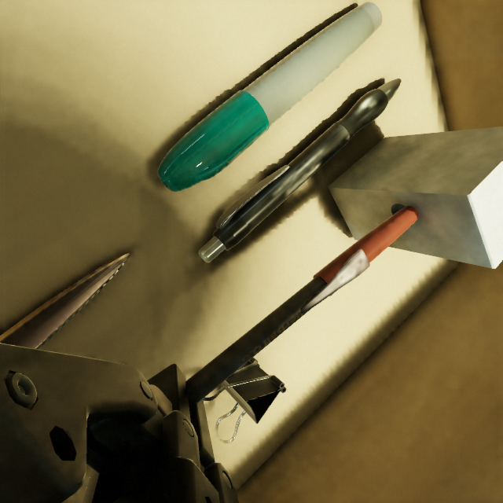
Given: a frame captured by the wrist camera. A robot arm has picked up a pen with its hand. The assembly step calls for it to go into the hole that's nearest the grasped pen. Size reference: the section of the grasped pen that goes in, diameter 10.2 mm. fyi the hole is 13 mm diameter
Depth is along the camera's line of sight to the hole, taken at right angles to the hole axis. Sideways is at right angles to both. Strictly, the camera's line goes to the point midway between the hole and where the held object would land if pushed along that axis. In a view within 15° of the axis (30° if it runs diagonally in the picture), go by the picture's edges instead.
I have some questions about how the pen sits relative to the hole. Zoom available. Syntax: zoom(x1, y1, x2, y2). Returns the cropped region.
zoom(350, 150, 470, 270)
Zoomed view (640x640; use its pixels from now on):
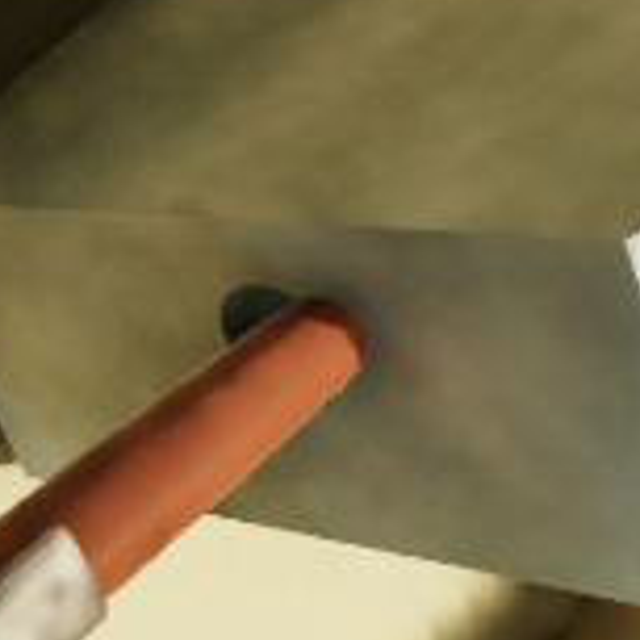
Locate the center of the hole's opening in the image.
(282, 345)
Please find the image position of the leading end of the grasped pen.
(331, 331)
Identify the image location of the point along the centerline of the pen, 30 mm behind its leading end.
(83, 533)
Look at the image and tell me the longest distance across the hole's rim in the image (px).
152 px
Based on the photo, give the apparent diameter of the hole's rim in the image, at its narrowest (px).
87 px
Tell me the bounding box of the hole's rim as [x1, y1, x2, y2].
[220, 285, 348, 404]
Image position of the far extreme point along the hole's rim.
(252, 374)
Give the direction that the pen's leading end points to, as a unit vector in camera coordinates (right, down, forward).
[0.77, -0.57, 0.29]
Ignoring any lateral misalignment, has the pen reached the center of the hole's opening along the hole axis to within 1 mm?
yes
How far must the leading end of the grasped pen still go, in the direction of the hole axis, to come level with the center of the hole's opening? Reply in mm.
1 mm
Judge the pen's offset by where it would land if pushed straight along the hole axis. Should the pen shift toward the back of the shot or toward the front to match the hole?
Toward the back
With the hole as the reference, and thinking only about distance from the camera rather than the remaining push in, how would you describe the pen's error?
Closer to the camera than the target
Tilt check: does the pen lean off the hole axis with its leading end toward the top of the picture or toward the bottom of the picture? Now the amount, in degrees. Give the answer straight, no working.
down, 4°
